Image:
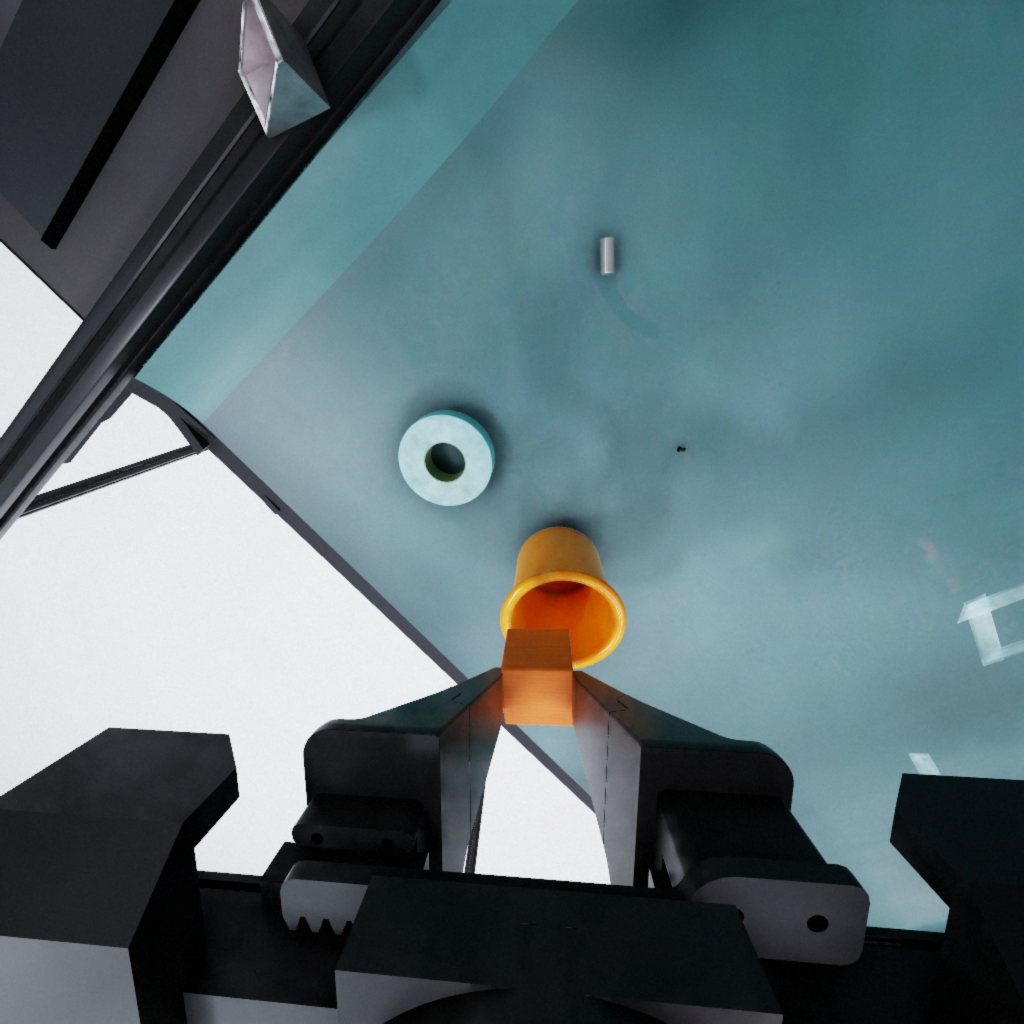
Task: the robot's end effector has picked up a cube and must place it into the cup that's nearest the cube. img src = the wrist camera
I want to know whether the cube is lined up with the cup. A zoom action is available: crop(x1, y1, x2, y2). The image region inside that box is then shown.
crop(380, 460, 670, 750)
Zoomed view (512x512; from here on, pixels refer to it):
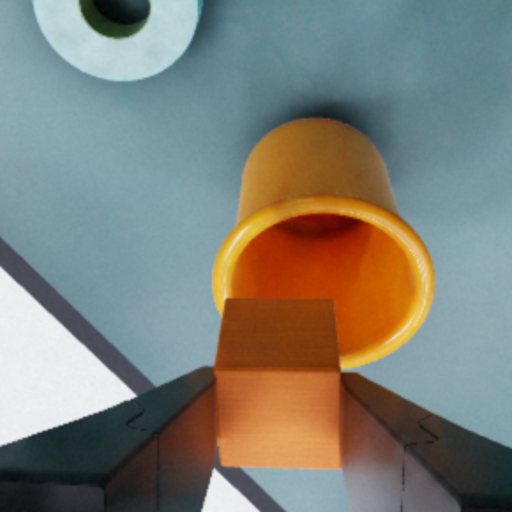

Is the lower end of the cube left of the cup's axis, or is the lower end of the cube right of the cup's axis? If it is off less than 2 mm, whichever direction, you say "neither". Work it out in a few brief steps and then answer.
Leading end at (280, 342), cup at (322, 292)
Gap along the axis ≈ 22.8 mm
Pushed straight in, it lands at (281, 278)
Its miss has a component of 40.7 px left
Scale that way ≈ 3.73 px/mm
Offset = 40.7 / 3.73 = 10.9 mm
=> left

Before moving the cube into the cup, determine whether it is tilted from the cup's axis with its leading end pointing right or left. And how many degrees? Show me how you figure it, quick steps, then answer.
Leading end at (280, 342)
20 mm back along its center line: (279, 403)
If it were straight, that would be at (280, 412)
The difference has a component of 1.1 px left
At about 4.73 px/mm, that's 1.1 / 4.73 = 0.2 mm
Its tail end leans asin(0.2 / 20) = 1° that way, so its leading end points right
=> 1 degree right

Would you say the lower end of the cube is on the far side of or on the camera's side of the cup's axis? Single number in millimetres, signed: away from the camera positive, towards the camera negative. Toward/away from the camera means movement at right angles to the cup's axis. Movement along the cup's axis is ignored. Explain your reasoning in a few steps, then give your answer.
Leading end at (280, 342), cup at (322, 292)
Gap along the axis ≈ 22.8 mm
Pushed straight in, it lands at (281, 278)
Its miss has a component of 14.4 px towards the camera
Scale that way ≈ 2.93 px/mm
Offset = 14.4 / 2.93 = 4.9 mm
=> -4.9

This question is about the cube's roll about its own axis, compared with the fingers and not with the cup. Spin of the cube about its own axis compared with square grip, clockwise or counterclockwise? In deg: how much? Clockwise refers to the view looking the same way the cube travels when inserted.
3 degrees counterclockwise

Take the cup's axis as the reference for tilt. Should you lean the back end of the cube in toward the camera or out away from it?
away

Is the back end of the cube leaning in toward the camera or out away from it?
toward
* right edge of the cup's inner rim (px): (418, 291)
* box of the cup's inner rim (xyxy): [229, 214, 418, 362]
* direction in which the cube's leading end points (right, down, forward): [0.09, -0.30, 0.95]
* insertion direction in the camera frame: [0.07, -0.42, 0.90]
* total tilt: 8 degrees
